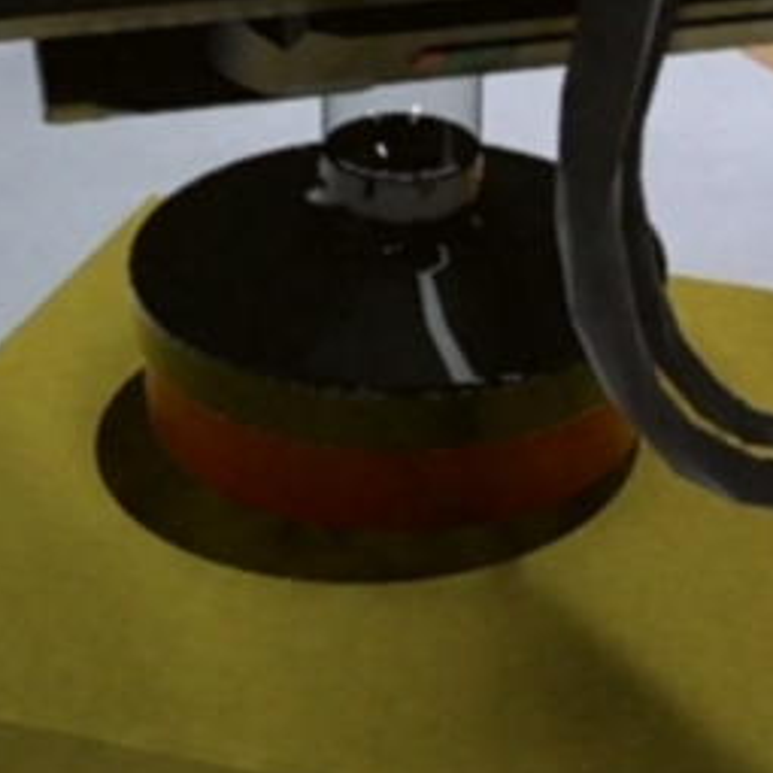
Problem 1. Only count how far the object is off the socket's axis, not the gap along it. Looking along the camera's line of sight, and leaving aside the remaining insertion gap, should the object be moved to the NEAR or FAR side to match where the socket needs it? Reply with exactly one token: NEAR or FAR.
NEAR
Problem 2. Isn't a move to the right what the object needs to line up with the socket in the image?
No
